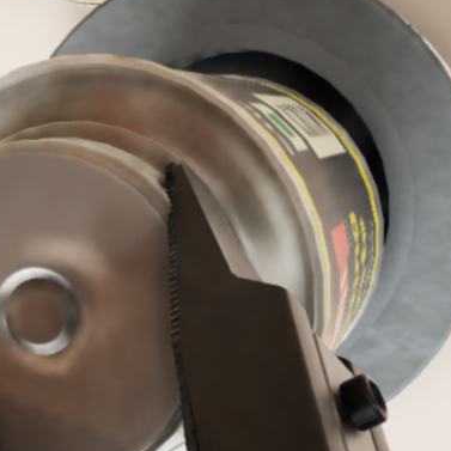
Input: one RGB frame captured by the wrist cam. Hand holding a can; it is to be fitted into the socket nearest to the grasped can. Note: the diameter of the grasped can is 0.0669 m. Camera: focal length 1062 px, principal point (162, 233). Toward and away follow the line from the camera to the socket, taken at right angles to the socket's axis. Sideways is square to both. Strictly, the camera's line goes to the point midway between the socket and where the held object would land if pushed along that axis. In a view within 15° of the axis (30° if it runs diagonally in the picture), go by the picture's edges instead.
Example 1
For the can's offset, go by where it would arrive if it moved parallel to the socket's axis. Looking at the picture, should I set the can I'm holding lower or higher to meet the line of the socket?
higher
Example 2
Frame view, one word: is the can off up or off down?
down
